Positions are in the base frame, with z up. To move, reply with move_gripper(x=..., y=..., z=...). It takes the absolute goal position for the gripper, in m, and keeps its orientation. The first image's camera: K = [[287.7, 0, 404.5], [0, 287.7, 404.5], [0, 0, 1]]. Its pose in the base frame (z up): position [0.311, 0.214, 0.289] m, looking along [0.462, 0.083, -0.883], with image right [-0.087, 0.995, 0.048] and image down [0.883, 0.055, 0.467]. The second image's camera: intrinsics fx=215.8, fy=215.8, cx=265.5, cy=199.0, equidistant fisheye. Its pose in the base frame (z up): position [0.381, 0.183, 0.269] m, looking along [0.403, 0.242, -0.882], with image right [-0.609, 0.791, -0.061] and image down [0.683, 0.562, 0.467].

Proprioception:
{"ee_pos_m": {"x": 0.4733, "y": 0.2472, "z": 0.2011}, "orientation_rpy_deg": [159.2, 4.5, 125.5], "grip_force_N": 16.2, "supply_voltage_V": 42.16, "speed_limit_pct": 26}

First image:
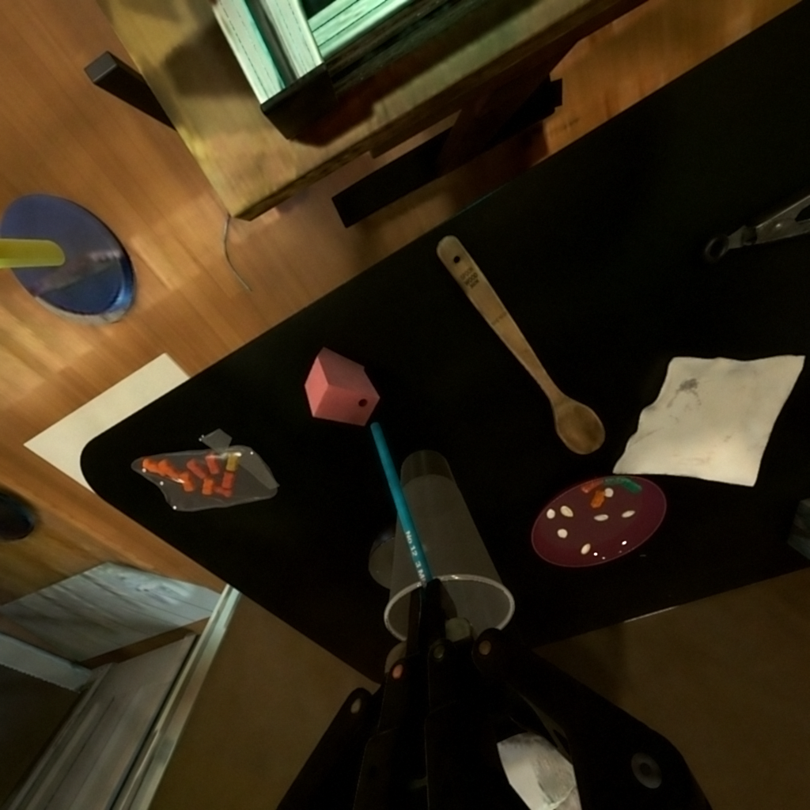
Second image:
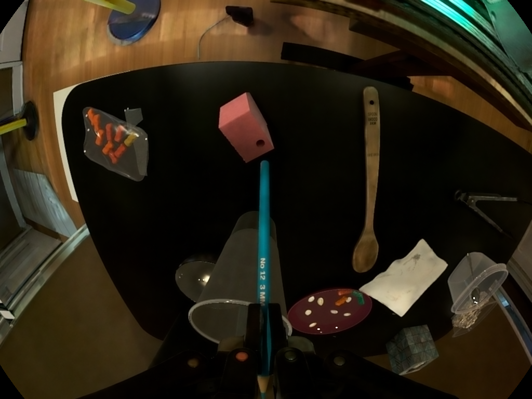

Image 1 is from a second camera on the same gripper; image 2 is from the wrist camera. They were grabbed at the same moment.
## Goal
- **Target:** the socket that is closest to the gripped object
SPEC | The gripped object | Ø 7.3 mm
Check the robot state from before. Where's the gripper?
{"x": 0.4733, "y": 0.2472, "z": 0.2011}
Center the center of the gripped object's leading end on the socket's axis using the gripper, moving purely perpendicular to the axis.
move_gripper(x=0.4721, y=0.2463, z=0.2016)
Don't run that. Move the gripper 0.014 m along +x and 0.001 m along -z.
move_gripper(x=0.4873, y=0.2472, z=0.2001)
